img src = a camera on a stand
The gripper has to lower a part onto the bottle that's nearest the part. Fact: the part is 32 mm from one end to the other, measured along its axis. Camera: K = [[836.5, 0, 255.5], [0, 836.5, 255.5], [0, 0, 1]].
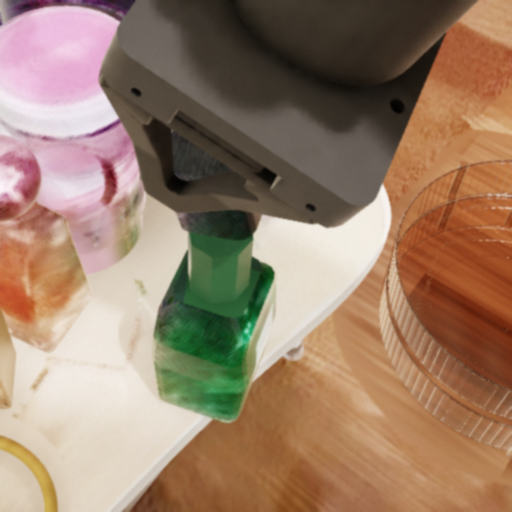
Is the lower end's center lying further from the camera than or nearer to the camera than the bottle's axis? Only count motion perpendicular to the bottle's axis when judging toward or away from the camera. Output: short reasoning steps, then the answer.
Lower end at (226, 201), bottle at (220, 231)
Gap along the axis ≈ 9.4 mm
Pushed straight on, it lands at (225, 218)
Its miss has a component of 13.2 px further from the camera
Scale that way ≈ 2.2 px/mm
Offset = 13.2 / 2.2 = 6.0 mm
Final answer: further

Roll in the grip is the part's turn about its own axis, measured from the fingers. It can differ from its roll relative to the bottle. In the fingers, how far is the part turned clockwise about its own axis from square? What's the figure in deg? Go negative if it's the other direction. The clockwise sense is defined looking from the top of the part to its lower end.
-5

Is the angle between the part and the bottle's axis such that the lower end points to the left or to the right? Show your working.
Lower end at (226, 201)
20 mm back along its center line: (214, 165)
If it were straight, that would be at (228, 163)
The difference has a component of 13.5 px to the left
At about 3.02 px/mm, that's 13.5 / 3.02 = 4.5 mm
Its top leans asin(4.5 / 20) = 13° that way, so its lower end points to the right
Final answer: right

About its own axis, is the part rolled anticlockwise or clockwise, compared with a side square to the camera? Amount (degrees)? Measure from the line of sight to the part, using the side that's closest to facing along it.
clockwise, 33°
